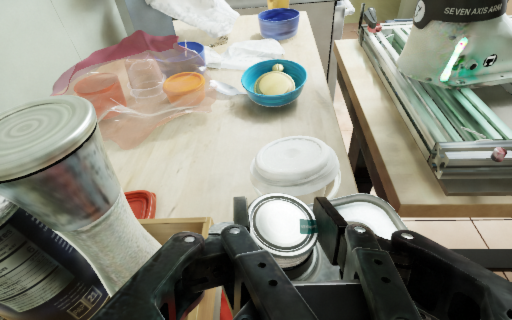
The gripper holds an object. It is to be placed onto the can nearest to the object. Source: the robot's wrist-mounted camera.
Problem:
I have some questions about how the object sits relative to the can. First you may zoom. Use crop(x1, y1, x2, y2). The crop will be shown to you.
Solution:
crop(190, 170, 340, 320)
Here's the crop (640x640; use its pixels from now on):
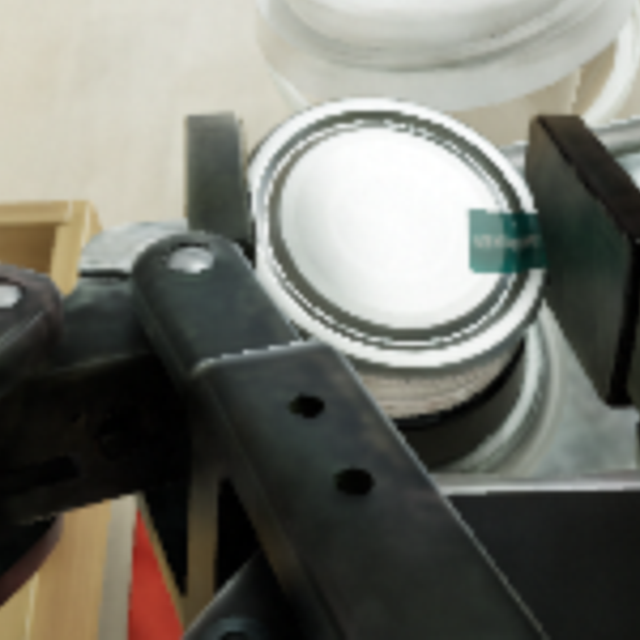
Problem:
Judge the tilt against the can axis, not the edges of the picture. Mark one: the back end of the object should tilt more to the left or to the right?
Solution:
left
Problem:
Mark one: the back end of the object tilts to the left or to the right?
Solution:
right
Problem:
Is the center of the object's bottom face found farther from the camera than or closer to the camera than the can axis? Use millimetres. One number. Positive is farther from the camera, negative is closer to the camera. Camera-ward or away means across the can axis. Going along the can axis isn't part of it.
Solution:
-0.6
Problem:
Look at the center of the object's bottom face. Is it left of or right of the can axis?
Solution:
left
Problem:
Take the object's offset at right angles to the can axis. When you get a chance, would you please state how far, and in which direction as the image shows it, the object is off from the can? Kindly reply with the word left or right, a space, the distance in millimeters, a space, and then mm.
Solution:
left 2.9 mm
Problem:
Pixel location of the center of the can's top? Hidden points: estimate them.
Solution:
[396, 304]
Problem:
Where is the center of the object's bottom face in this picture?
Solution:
[374, 272]
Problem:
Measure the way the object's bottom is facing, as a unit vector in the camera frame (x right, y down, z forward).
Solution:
[-0.14, 0.71, 0.69]
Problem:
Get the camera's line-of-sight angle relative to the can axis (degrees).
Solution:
30.7
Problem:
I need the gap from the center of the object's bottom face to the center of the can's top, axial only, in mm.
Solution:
9.5
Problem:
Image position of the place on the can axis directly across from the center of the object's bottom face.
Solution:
[395, 268]
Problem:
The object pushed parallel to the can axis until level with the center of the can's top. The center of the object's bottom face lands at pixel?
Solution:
[376, 308]
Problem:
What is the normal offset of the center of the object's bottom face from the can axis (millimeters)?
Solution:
3.0
